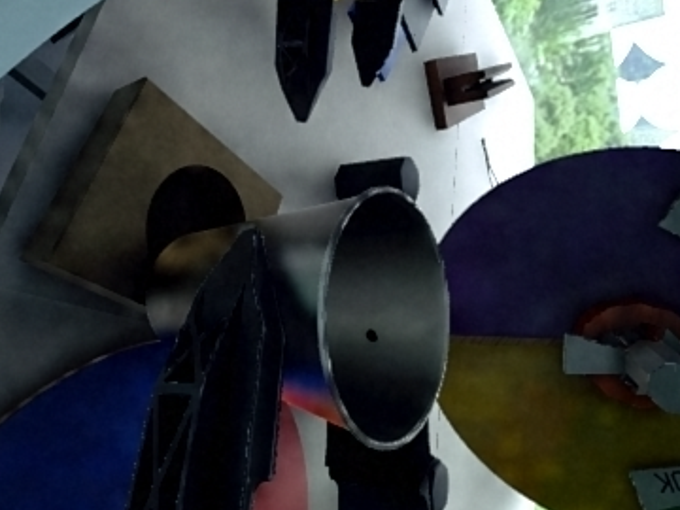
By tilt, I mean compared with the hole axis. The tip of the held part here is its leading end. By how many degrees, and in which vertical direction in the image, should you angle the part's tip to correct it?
2° up
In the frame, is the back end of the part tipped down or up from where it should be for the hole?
up
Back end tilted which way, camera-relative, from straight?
Toward the camera.
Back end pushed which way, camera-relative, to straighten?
Away from the camera.
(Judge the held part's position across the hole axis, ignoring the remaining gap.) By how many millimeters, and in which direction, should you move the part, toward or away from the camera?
3 mm away from the camera
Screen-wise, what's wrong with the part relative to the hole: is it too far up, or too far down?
It's too far down on the screen.
